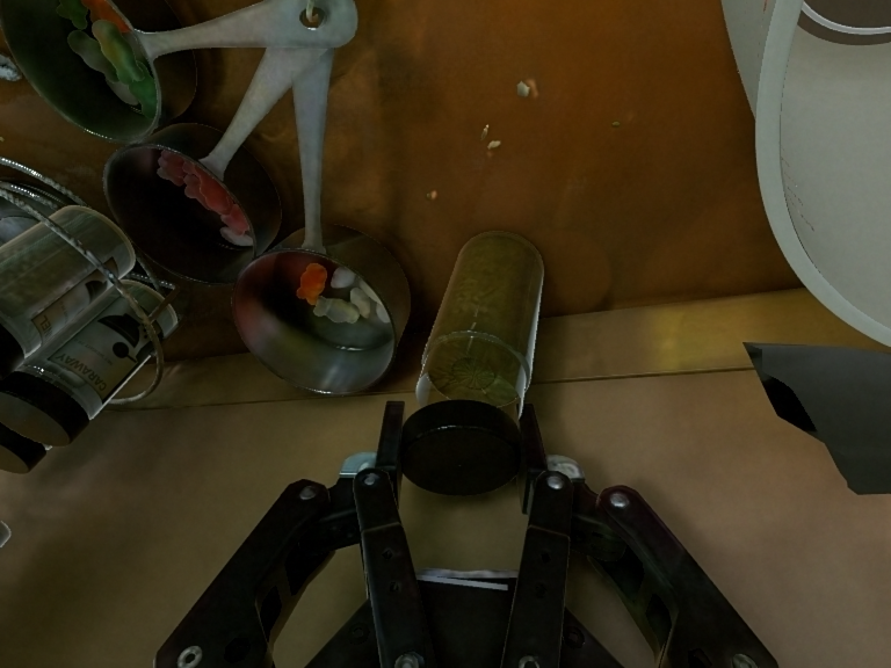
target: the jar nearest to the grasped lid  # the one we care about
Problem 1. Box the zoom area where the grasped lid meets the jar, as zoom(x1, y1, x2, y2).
zoom(350, 320, 560, 530)
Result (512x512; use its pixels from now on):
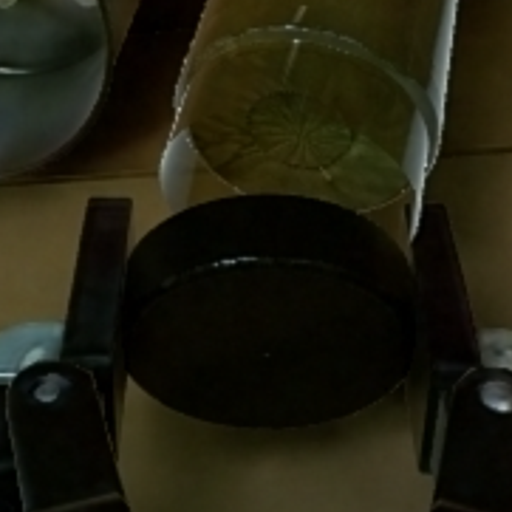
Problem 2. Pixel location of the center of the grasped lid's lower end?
(266, 285)
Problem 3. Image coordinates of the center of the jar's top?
(301, 137)
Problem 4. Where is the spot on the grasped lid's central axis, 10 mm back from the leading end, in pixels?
(267, 340)
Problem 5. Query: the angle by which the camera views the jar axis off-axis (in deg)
48 degrees
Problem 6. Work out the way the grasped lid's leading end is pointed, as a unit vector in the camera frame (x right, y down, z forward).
[0.01, -0.67, 0.74]
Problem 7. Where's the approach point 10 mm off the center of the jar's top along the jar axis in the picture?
(290, 185)
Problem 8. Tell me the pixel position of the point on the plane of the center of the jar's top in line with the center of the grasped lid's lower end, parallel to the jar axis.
(289, 192)
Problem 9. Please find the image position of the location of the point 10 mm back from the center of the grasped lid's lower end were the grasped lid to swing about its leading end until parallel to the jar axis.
(253, 339)
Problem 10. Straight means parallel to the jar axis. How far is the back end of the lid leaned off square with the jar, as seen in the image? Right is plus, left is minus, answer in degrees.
12°
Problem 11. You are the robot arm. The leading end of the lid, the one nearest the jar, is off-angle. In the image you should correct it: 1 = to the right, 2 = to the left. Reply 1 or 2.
1
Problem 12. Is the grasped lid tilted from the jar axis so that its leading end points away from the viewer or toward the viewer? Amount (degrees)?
away, 2 degrees
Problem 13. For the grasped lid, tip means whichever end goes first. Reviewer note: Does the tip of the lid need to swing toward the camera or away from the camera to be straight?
The tip needs to swing 2° toward the camera.
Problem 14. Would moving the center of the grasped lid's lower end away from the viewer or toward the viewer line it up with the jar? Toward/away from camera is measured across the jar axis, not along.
toward
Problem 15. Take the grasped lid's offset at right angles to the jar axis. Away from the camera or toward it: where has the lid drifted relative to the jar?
Away from it
